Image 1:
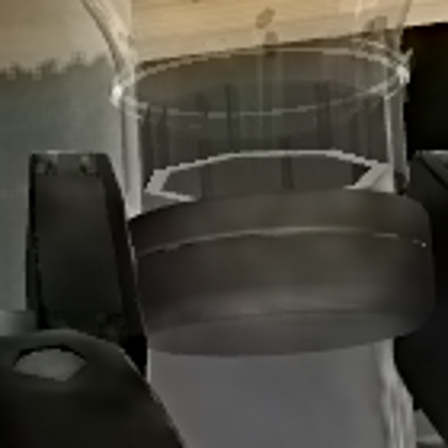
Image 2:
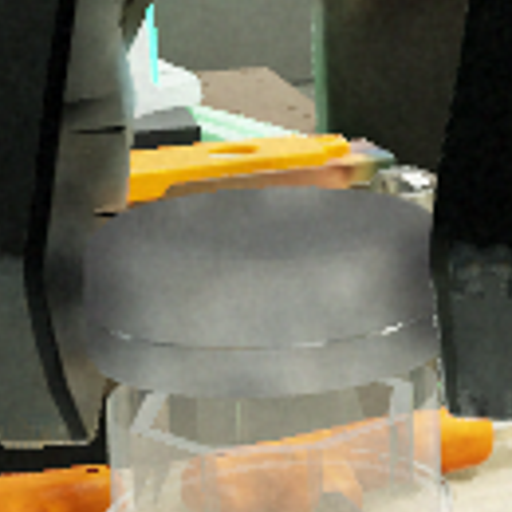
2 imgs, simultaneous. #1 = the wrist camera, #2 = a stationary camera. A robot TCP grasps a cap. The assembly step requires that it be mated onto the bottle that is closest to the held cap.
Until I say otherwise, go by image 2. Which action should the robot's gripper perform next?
It's lined up and straight, so push it straight on.
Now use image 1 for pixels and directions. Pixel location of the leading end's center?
[267, 224]
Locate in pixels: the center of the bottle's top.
[263, 179]
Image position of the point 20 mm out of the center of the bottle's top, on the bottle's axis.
[279, 410]
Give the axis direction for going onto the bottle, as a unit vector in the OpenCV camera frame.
[-0.02, -0.97, 0.22]
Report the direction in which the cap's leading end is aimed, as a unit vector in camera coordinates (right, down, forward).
[-0.03, -0.97, 0.24]
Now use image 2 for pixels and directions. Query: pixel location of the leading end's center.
[272, 344]
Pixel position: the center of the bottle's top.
[275, 406]
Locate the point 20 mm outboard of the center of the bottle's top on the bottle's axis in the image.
[262, 144]
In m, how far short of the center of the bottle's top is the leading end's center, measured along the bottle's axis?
0.004 m
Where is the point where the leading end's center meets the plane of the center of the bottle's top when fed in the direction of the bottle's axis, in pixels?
[275, 399]
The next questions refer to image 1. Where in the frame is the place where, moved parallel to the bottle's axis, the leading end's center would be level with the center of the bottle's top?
[264, 175]
